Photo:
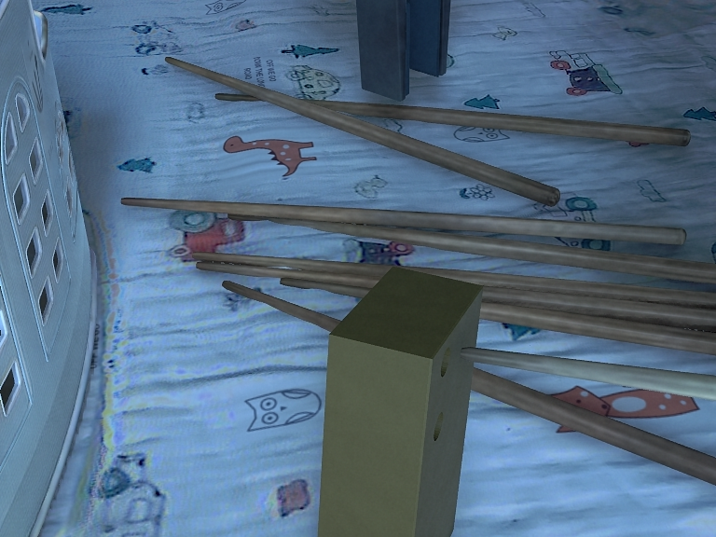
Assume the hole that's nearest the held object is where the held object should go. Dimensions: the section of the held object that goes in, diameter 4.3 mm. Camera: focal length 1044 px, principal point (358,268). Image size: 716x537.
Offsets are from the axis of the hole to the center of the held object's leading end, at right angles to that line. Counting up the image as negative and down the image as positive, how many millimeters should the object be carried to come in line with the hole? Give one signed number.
+3.2 mm
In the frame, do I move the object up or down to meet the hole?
down
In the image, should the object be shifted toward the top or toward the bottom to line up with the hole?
Toward the bottom
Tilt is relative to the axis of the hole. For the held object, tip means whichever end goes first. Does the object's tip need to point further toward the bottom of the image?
No
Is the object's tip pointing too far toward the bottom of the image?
Yes
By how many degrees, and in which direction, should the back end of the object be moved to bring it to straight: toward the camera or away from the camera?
5°, away from the camera
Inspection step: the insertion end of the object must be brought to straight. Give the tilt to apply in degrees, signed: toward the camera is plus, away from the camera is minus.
5°
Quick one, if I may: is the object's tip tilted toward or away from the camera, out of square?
Away
